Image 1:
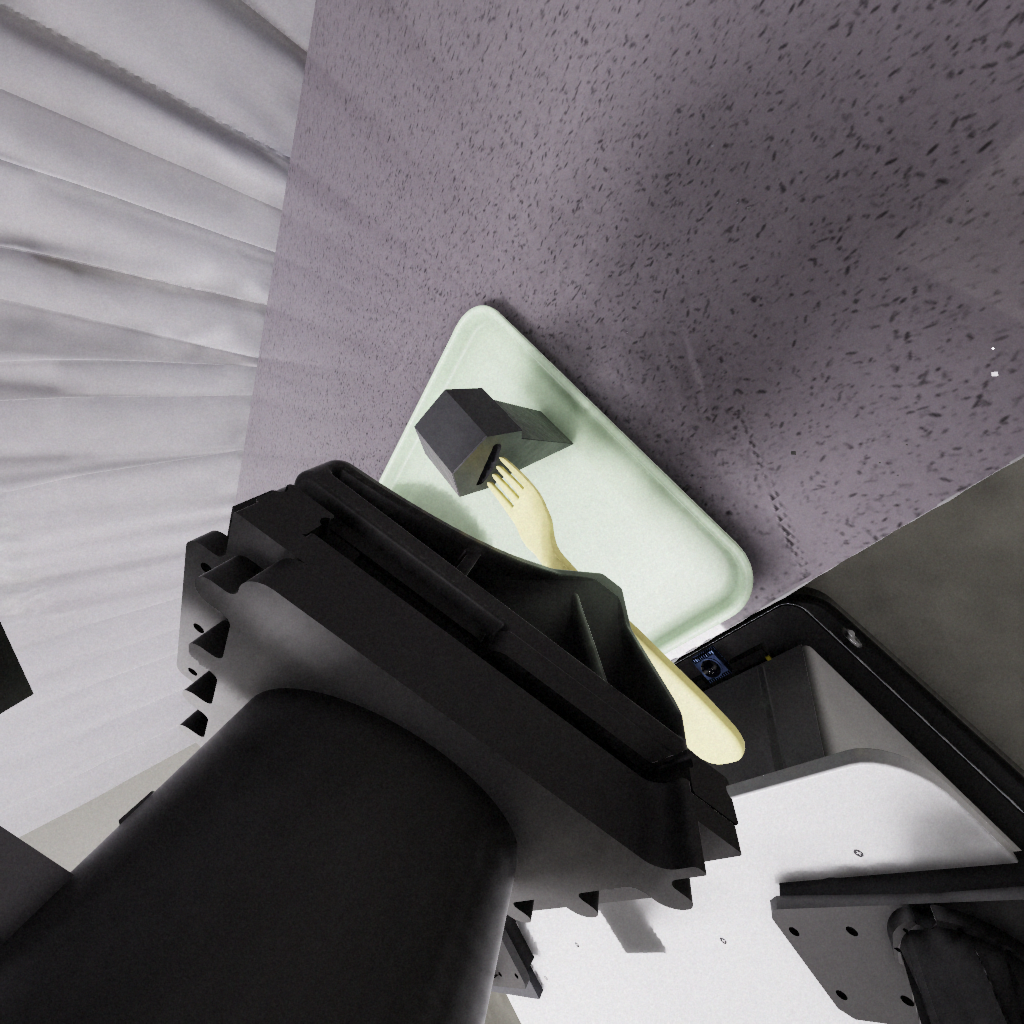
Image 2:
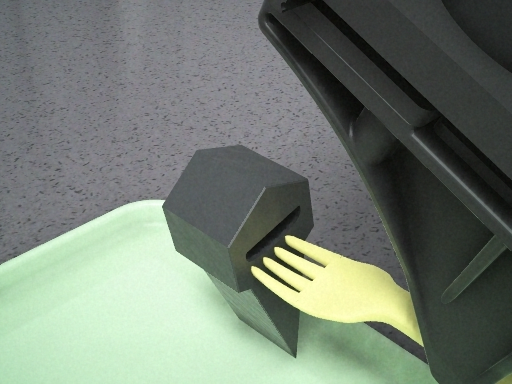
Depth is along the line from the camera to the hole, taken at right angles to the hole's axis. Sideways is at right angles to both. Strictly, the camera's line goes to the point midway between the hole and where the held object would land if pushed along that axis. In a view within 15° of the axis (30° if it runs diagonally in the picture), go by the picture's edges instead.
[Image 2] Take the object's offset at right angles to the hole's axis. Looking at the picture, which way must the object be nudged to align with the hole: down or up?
Up
